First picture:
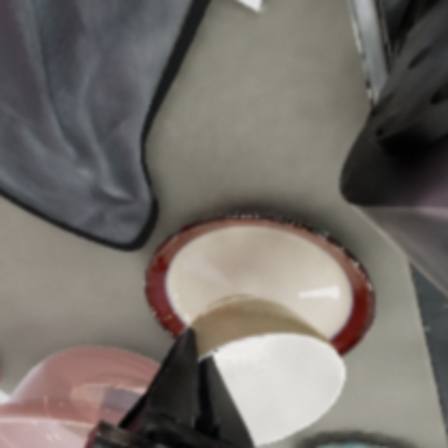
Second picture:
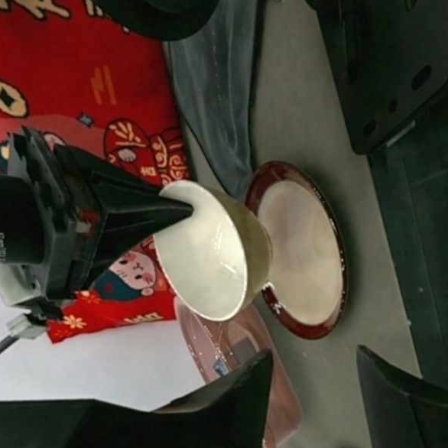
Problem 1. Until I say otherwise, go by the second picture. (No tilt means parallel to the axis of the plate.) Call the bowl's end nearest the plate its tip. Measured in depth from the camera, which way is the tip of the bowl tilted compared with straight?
Away from the camera

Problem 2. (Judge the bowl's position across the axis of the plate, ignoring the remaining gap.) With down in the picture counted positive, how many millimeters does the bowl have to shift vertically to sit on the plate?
25.0 mm

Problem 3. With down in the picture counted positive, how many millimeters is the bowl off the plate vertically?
-25.0 mm
